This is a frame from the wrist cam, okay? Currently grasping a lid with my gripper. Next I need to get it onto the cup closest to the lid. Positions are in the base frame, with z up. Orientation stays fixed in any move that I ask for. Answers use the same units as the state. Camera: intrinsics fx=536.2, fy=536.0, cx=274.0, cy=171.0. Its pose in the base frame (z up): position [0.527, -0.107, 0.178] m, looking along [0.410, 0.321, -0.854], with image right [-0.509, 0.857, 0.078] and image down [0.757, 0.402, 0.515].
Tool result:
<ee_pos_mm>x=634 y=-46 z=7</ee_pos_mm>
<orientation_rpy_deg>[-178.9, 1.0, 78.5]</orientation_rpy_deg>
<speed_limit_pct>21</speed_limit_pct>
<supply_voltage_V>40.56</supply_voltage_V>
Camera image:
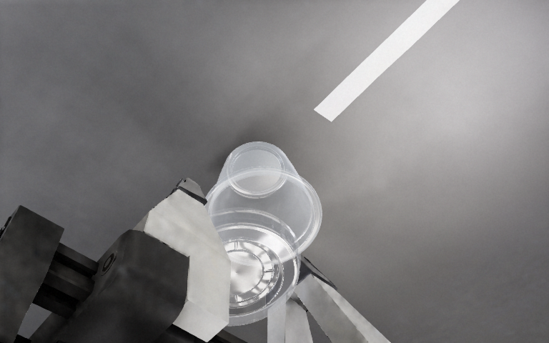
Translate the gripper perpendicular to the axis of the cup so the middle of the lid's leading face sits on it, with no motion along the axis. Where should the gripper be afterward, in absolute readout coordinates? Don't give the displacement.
x=619 y=-43 z=7
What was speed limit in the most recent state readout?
21%
